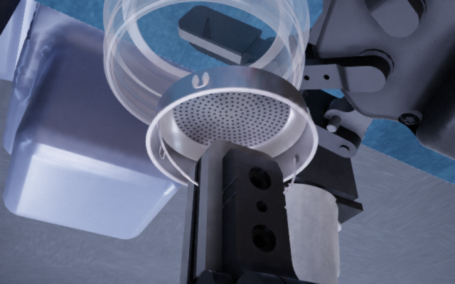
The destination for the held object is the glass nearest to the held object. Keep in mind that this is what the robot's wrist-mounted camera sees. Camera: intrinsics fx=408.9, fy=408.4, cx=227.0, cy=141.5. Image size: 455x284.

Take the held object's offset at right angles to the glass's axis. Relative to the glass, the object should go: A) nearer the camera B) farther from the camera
A
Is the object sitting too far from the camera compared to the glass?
Yes
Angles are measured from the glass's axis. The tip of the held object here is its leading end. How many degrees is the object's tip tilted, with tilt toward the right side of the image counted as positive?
-2°
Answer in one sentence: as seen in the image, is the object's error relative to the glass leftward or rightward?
Its error is rightward.
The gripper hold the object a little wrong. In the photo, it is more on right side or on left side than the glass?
Right side
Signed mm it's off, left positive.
-9.1 mm
